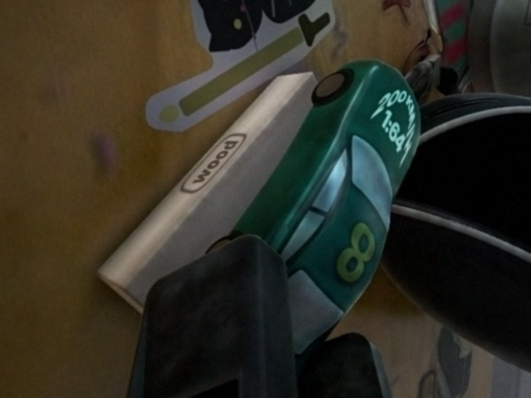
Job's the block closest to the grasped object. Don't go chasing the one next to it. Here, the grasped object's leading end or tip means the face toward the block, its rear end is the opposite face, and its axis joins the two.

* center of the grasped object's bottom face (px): [294, 206]
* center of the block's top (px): [256, 198]
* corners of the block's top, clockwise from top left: [312, 69], [346, 139], [189, 351], [119, 289]
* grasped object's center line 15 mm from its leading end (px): [350, 214]
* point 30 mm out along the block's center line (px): [353, 214]
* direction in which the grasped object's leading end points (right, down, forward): [-0.66, -0.08, 0.75]
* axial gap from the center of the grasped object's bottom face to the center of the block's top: 18.6 mm
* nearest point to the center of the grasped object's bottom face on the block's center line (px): [311, 207]
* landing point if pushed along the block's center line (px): [239, 197]
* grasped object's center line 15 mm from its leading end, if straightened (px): [351, 216]
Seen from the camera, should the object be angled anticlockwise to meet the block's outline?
No
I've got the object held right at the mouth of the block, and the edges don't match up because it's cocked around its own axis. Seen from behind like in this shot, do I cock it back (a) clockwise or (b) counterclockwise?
a
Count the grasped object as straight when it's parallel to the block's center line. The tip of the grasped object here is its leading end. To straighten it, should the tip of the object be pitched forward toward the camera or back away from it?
The tip should be pitched forward toward the camera.
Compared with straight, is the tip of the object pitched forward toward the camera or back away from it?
The tip is pitched back away from the camera.
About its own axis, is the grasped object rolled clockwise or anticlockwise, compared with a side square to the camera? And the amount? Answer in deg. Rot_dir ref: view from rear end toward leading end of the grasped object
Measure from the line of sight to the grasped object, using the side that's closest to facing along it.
32 degrees clockwise
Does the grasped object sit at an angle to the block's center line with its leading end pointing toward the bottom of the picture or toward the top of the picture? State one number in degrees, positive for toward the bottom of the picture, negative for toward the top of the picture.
1
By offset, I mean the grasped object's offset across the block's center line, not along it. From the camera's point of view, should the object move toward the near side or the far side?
Toward the far side.
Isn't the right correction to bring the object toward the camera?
No
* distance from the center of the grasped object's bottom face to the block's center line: 5.5 mm
